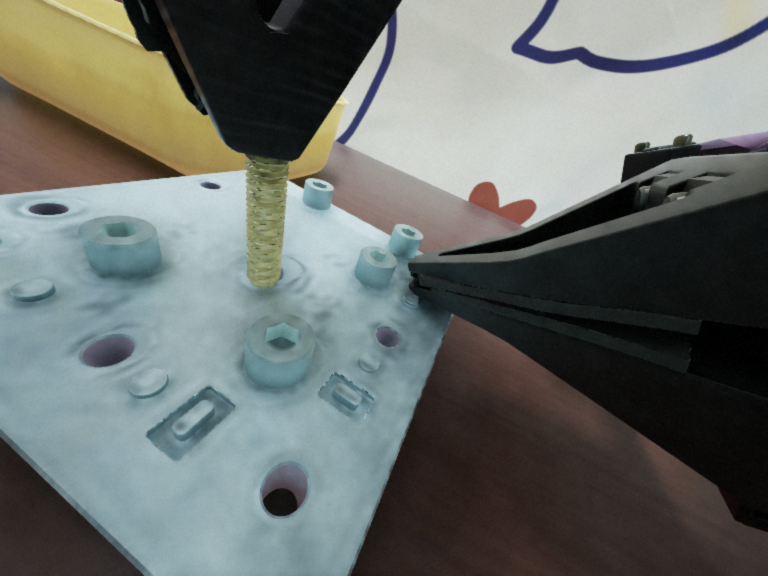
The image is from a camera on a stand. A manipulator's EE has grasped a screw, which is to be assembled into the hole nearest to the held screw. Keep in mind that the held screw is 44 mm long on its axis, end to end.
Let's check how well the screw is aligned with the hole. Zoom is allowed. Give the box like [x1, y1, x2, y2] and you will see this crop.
[180, 190, 350, 360]
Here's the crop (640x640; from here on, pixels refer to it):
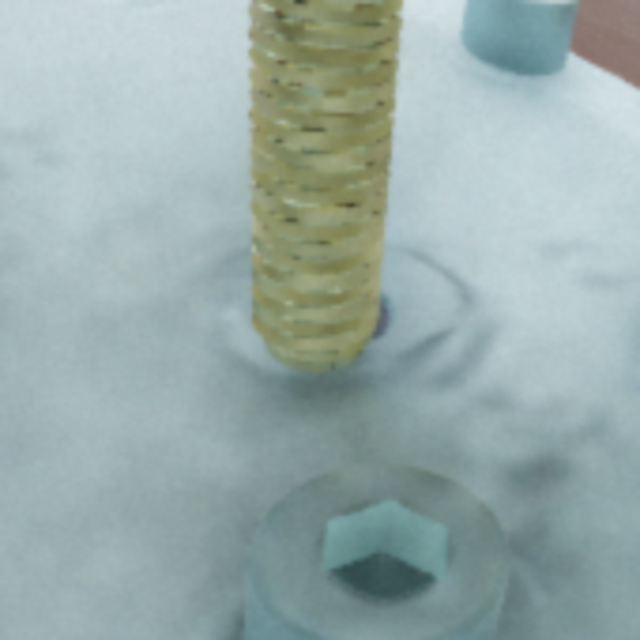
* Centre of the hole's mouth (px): (333, 309)
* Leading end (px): (318, 345)
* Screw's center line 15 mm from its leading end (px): (325, 156)
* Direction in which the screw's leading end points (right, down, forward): [-0.29, 0.75, 0.59]
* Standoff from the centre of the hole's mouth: 1.6 mm
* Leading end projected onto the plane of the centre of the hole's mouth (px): (317, 362)
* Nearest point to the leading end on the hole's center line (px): (335, 292)
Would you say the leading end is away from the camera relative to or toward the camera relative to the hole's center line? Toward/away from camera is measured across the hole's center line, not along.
Toward
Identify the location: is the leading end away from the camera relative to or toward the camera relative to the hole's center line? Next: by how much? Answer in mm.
Toward, 6.3 mm
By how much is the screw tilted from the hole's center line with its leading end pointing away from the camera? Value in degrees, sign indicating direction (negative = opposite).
0.3
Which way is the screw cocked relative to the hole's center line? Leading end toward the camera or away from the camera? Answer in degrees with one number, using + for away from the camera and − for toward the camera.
0.3
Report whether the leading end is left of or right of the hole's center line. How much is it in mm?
Left, 0.8 mm
